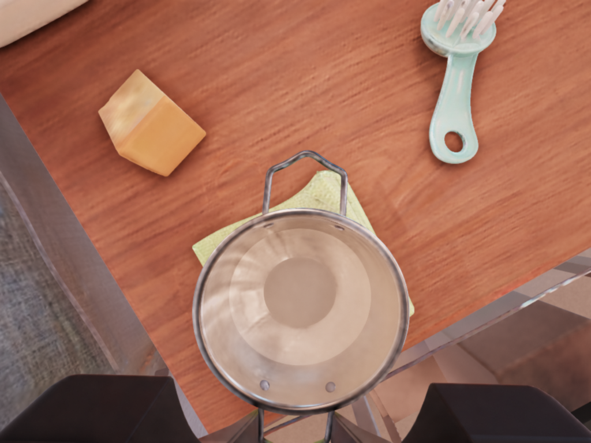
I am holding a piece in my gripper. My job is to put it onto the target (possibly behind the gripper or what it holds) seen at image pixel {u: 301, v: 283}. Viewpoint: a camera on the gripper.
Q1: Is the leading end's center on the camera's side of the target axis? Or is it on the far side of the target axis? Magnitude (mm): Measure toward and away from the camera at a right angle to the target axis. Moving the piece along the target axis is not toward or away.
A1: Far side, 1 mm

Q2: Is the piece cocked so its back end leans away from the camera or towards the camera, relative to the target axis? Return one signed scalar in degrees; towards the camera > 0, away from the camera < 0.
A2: -3

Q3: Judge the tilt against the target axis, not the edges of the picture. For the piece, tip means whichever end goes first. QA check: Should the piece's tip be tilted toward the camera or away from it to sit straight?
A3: The tip should be tilted 3° away from the camera.
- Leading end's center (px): [300, 291]
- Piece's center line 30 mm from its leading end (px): [302, 317]
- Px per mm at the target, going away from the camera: 1.6
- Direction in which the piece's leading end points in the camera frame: [-0.01, -0.11, 0.99]
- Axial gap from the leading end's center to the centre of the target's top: 13 mm
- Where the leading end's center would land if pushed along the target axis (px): [299, 285]
